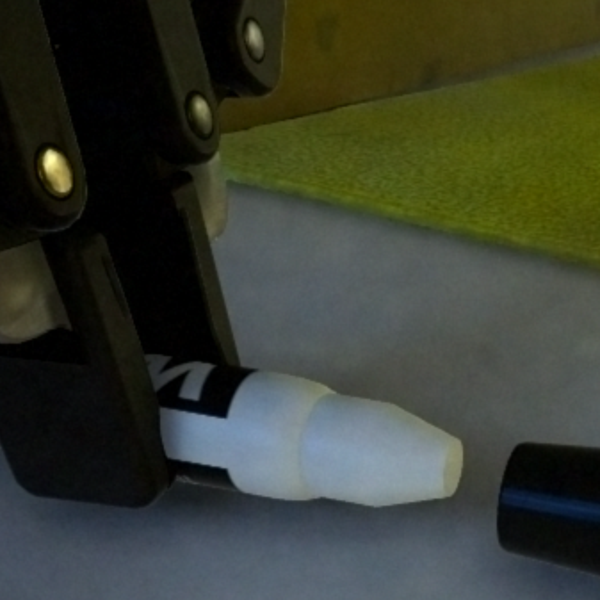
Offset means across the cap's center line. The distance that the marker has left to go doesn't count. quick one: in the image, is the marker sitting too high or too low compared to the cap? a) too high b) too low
a
